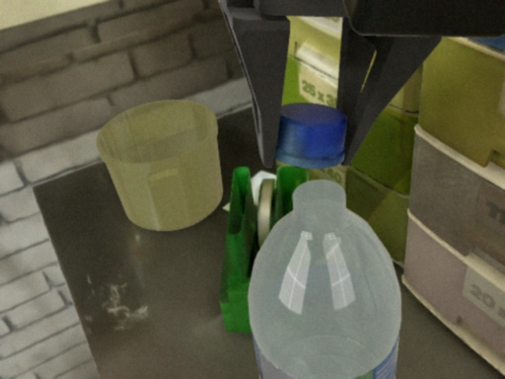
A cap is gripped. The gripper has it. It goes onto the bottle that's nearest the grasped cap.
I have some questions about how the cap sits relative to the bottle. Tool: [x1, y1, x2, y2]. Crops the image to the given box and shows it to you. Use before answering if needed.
[200, 90, 360, 250]
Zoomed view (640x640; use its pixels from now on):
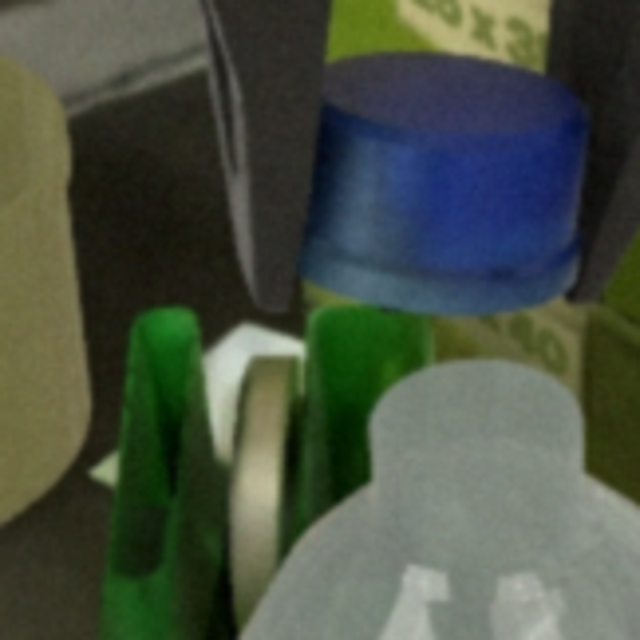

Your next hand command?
Tilt the cap's tail end 9 degrees left and 13 degrees towards the camera, pivoting on its bottom. Move the cap 0.48 cm right and 0.35 cm towards the camera. Then guide it straight on.

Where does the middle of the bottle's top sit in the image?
(475, 422)

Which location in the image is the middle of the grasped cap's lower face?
(426, 254)

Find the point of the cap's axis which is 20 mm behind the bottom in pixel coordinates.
(444, 90)

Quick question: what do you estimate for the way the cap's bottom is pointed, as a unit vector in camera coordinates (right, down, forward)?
[-0.06, 0.90, 0.44]

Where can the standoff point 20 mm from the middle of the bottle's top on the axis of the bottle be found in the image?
(469, 289)

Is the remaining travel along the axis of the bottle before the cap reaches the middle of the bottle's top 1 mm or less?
no

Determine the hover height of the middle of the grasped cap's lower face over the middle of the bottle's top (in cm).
2.29 cm

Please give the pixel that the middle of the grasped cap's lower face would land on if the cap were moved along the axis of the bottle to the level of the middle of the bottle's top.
(435, 406)
